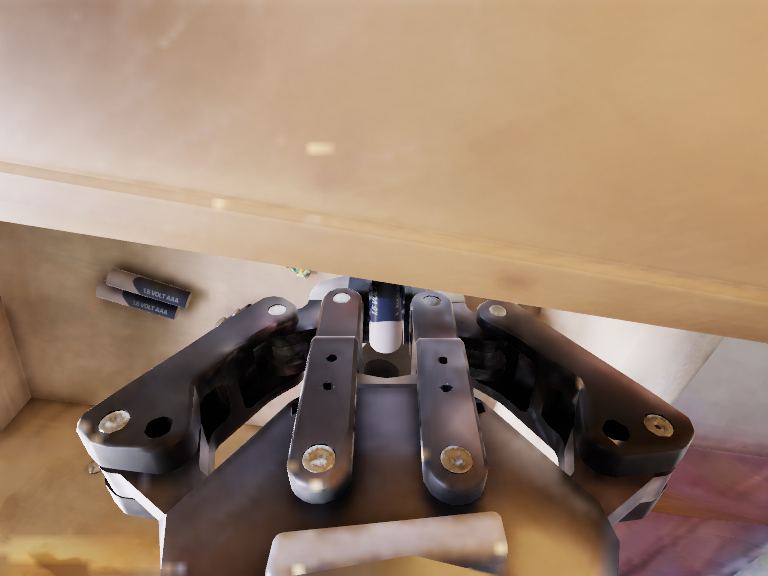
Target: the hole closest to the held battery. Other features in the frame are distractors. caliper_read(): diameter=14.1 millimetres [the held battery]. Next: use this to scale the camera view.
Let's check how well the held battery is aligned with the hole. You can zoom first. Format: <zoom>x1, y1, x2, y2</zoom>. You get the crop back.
<zoom>320, 260, 490, 430</zoom>
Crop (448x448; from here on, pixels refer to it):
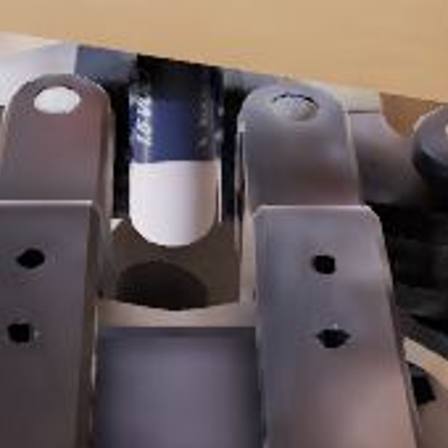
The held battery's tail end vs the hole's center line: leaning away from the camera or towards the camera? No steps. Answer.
towards
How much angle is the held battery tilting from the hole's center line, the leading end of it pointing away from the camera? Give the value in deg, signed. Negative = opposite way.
10
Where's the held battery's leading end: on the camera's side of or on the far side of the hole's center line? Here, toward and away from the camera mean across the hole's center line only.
far side
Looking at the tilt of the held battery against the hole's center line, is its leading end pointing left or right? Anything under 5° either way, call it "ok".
right
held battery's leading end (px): x=172, y=220
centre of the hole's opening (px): x=161, y=294
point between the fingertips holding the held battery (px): x=175, y=1
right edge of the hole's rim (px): x=208, y=303
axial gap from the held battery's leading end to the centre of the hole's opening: 1.12 cm
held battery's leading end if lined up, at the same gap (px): x=170, y=243
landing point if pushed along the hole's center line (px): x=163, y=269
